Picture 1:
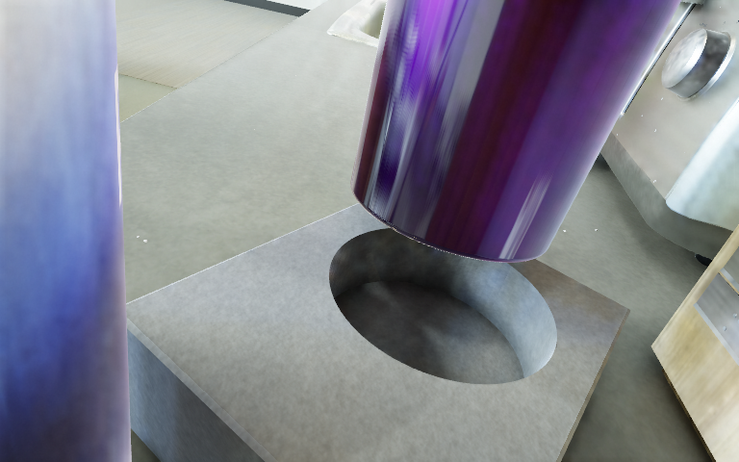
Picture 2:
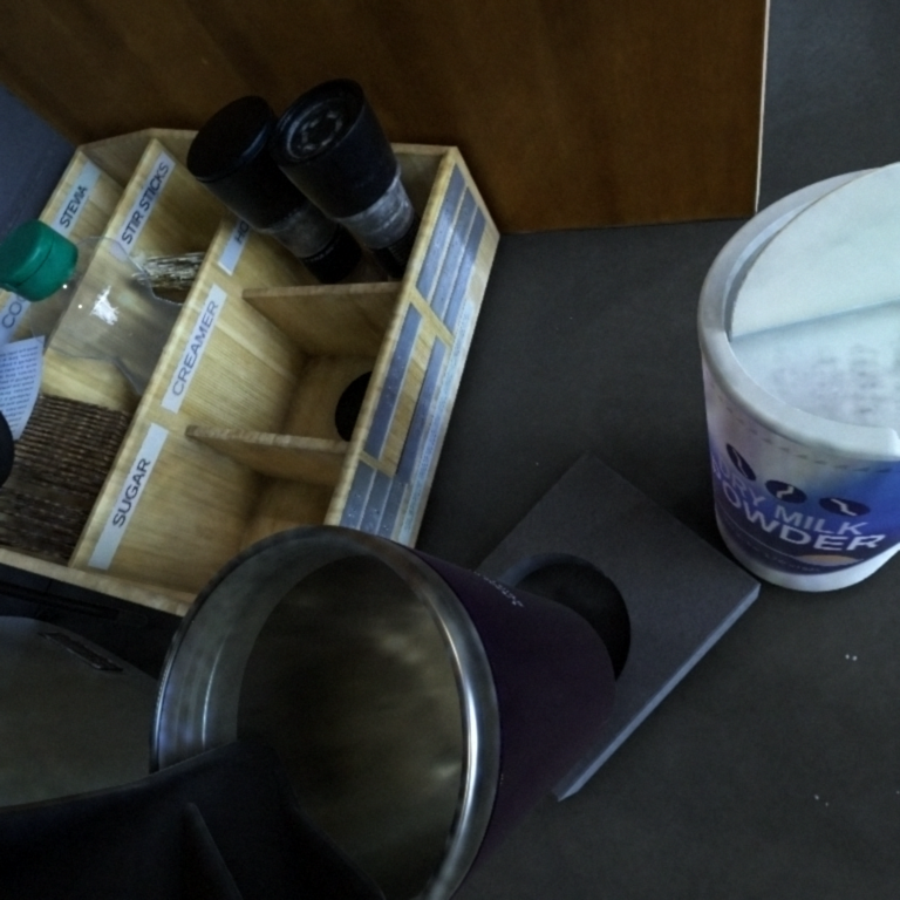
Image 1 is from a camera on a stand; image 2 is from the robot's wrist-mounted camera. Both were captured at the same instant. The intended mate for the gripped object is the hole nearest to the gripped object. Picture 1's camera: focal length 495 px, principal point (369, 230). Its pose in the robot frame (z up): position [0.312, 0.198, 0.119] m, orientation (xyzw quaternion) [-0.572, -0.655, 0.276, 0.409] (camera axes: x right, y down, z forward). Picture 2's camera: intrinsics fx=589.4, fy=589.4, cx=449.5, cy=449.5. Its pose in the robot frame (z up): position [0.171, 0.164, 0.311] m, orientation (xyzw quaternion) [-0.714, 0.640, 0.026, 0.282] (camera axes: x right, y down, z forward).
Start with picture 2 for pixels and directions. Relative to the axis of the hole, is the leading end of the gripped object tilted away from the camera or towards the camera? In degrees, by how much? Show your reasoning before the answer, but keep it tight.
Leading end at (536, 679)
50 mm back along its center line: (492, 687)
If it were straight, that would be at (498, 673)
The difference has a component of 2.6 px away from the camera
At about 2.68 px/mm, that's 2.6 / 2.68 = 1.0 mm
Its tail end leans asin(1.0 / 50) = 1° that way, so its leading end points towards the camera
Final answer: Towards, 1°
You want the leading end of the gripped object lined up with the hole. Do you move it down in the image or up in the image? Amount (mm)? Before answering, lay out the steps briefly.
Leading end at (536, 679), hole at (551, 628)
Gap along the axis ≈ 15.7 mm
Pushed straight in, it lands at (546, 680)
Its miss has a component of 51.7 px down in the image
Scale that way ≈ 2.26 px/mm
Offset = 51.7 / 2.26 = 22.9 mm
Final answer: Up, 22.9 mm
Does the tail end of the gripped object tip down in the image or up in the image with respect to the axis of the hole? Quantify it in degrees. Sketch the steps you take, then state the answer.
Leading end at (536, 679)
50 mm back along its center line: (492, 687)
If it were straight, that would be at (498, 673)
The difference has a component of 16.2 px down in the image
At about 2.95 px/mm, that's 16.2 / 2.95 = 5.5 mm
Its tail end leans asin(5.5 / 50) = 6° that way, so its leading end points up in the image
Final answer: Down, 6°
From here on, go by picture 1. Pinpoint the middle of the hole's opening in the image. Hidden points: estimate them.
(443, 291)
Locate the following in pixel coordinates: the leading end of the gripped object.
(447, 211)
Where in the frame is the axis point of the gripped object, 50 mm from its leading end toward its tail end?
(502, 57)
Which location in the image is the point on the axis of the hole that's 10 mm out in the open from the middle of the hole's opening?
(452, 265)
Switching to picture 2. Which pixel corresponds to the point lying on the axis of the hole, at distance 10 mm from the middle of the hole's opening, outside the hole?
(546, 625)
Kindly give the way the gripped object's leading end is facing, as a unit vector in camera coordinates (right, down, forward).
[0.44, 0.27, 0.85]
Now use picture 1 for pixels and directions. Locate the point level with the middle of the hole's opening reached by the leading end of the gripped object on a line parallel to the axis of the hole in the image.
(434, 249)
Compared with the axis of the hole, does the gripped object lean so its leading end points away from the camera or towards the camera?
Towards
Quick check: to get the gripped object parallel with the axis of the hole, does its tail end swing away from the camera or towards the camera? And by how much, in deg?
Towards, 6°
